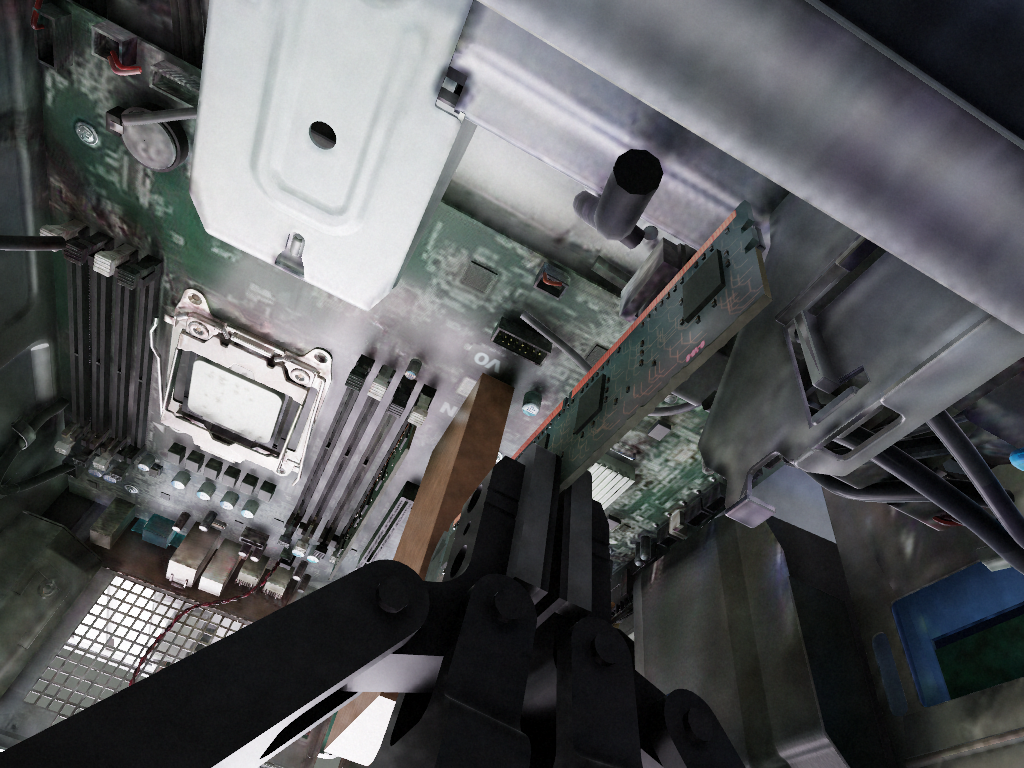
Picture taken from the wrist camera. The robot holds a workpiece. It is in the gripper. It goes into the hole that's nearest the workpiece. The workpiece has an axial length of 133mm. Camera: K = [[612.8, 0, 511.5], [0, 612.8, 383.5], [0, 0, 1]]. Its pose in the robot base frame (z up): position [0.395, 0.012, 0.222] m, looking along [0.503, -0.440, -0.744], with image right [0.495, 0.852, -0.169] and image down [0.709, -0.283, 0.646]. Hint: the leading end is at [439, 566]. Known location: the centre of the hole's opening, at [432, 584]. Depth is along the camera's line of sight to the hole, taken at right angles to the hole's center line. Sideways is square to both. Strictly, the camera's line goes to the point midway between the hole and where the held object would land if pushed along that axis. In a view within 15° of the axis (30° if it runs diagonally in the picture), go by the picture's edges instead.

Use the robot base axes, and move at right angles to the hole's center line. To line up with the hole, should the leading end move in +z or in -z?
+z
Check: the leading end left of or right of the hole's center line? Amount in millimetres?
left, 2 mm
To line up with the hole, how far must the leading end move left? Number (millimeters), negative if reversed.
-2
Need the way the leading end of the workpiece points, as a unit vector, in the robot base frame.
[0.52, -0.85, -0.03]
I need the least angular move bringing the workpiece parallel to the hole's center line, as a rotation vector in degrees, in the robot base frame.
[-2, -1, 2]
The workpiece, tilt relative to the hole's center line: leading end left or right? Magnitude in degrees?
left, 2°
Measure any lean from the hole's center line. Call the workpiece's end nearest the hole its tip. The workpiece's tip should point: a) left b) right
b
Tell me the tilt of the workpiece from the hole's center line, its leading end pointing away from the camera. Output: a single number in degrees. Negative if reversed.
1
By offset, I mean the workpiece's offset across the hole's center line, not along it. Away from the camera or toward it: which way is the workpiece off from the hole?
away
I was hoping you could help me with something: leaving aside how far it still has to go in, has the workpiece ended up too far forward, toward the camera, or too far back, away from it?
back
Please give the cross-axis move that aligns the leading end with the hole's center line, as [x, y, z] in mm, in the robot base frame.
[0.8, 0.5, 2.5]
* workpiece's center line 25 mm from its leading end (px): [474, 531]
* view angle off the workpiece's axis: 32°
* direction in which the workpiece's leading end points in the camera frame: [-0.46, 0.59, 0.66]
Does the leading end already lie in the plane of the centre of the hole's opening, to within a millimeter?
no
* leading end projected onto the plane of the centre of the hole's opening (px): [432, 575]
